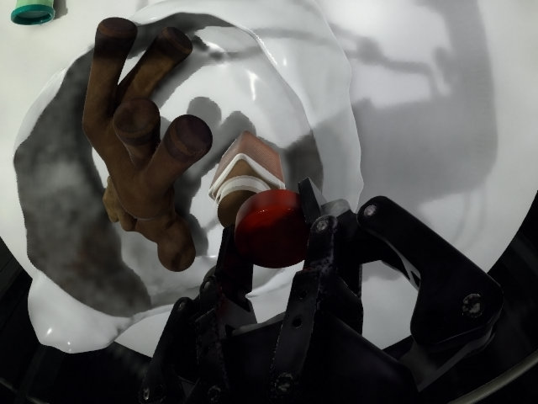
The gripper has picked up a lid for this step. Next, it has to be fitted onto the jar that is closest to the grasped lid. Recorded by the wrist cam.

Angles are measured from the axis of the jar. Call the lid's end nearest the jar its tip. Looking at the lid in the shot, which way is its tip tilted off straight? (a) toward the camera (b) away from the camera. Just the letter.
a
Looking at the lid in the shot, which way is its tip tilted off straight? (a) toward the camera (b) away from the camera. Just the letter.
a
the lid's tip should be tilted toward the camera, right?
no
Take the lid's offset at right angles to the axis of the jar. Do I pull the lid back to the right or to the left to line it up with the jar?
left
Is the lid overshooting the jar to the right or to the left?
right
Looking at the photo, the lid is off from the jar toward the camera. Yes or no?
Yes
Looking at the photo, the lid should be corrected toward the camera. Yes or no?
No
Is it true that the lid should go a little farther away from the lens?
Yes
